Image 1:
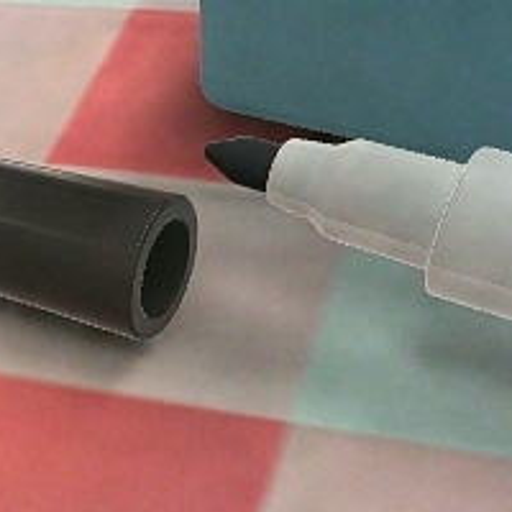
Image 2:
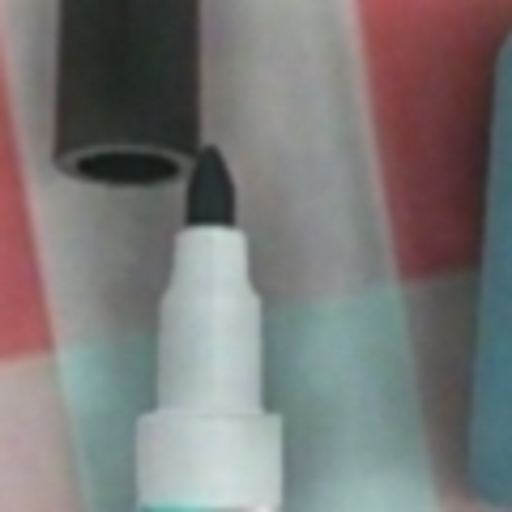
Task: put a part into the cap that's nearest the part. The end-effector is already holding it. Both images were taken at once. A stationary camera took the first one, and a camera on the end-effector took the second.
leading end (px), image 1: (205, 149)
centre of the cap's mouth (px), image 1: (165, 269)
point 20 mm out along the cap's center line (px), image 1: (344, 316)
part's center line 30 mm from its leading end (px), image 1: (491, 231)
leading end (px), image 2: (210, 146)
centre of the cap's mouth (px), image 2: (128, 167)
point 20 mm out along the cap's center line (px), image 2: (126, 357)
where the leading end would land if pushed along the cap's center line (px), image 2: (210, 140)
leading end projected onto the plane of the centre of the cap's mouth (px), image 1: (200, 148)

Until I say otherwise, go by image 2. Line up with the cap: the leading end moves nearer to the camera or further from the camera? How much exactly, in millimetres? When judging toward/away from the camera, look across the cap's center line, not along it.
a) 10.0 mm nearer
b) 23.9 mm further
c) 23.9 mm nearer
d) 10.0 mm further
d

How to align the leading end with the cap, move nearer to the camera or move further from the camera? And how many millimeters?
further, 10.0 mm

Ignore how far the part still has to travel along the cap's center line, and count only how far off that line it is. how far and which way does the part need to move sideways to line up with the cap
8.5 mm left

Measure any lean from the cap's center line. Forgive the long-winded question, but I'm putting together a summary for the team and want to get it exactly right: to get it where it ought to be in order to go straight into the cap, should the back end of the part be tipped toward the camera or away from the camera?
Toward

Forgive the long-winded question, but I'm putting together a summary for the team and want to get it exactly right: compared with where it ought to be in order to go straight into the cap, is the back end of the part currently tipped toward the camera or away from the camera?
Away

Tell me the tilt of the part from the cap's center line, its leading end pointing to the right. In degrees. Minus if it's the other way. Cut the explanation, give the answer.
-1
